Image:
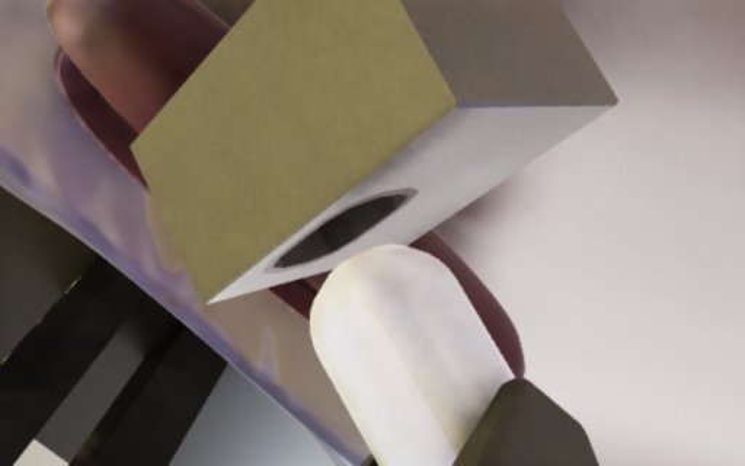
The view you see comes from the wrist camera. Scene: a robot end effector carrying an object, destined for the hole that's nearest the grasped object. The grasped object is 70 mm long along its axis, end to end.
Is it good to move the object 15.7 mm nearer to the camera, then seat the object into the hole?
Not yet. That move goes the wrong way. Swing the object's rear end 3 degrees to the left and 3 degrees nearer to the camera, pivoting on its leading end. Move the object 15.7 mm further from the camera. Then slide it straight in.
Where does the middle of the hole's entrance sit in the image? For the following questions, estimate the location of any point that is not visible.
[340, 232]
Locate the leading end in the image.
[352, 258]
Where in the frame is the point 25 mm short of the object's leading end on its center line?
[437, 405]
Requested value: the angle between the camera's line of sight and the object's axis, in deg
83 degrees
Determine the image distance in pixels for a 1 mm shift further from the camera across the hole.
1.2
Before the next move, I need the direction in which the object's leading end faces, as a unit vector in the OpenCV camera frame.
[-0.50, -0.86, 0.13]
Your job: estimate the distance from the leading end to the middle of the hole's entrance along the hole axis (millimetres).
7.9 mm
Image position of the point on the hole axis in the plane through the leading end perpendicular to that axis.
[360, 272]
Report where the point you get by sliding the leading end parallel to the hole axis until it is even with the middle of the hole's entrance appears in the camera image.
[329, 213]
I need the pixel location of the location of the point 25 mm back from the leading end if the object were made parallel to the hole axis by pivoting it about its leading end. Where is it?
[429, 410]
